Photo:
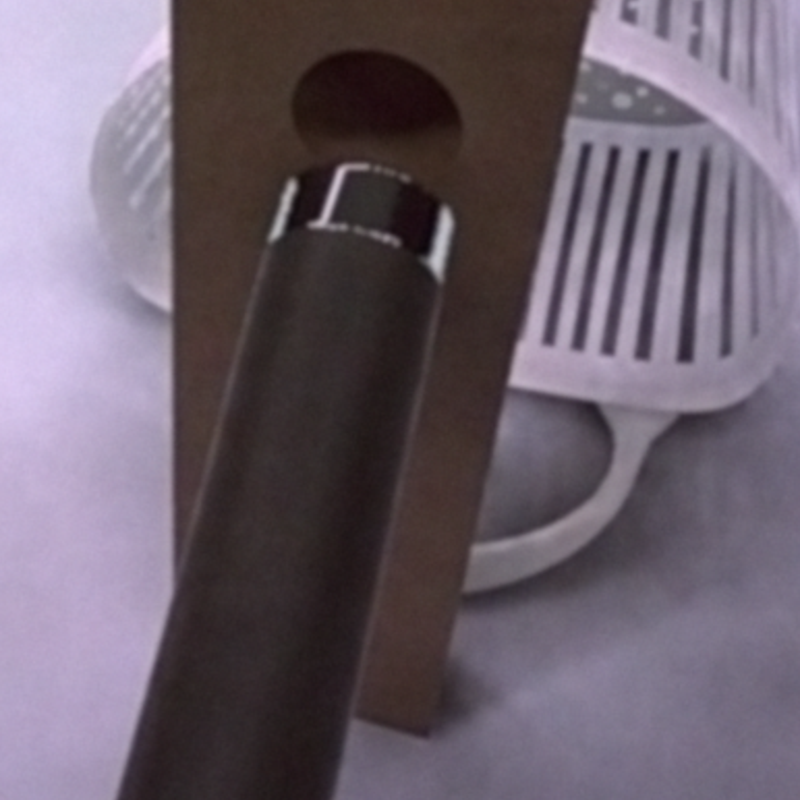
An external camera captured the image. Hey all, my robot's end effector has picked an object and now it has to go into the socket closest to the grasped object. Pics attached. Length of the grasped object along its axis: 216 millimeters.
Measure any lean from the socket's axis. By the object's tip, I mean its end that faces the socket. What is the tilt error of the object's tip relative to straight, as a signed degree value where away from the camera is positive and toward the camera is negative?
-16°
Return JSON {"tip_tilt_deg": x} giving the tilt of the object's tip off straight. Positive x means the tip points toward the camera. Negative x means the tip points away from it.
{"tip_tilt_deg": 16}
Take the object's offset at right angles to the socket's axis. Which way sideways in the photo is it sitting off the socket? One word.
right
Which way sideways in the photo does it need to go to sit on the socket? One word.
left
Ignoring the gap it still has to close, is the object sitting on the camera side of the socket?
Yes
